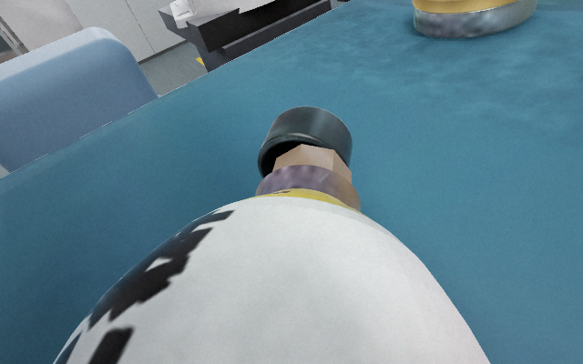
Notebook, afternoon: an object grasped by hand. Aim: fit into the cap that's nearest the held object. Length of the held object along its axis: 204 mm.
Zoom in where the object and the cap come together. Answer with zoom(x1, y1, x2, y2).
zoom(190, 60, 490, 360)
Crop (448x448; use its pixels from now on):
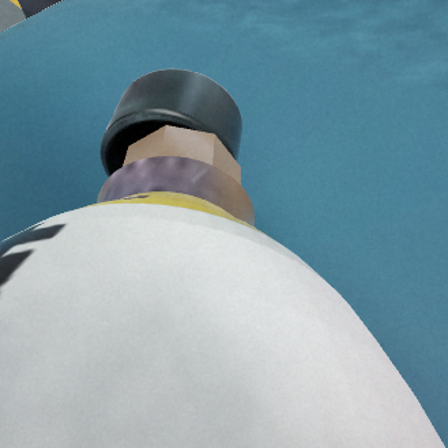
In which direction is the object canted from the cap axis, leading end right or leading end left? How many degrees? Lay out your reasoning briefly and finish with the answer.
Leading end at [180, 173]
50 mm back along its center line: [143, 425]
If it were straight, that would be at [113, 430]
The difference has a component of 26.7 px right
At about 7.68 px/mm, that's 26.7 / 7.68 = 3.5 mm
Its tail end leans asin(3.5 / 50) = 4° that way, so its leading end points left
Final answer: left, 4 degrees
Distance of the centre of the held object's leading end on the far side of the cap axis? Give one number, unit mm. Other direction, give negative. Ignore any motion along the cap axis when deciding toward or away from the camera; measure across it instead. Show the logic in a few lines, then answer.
Leading end at [180, 173], cap at [165, 169]
Gap along the axis ≈ 2.0 mm
Pushed straight in, it lands at [182, 167]
Its miss has a component of 6.7 px toward the camera
Scale that way ≈ 3.32 px/mm
Offset = 6.7 / 3.32 = 2.0 mm
Final answer: -2.0
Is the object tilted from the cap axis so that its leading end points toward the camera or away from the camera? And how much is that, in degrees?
away, 6 degrees
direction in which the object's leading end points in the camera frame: [0.14, -0.65, 0.74]
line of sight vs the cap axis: 46 degrees
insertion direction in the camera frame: [0.23, -0.70, 0.67]
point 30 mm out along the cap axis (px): [129, 289]
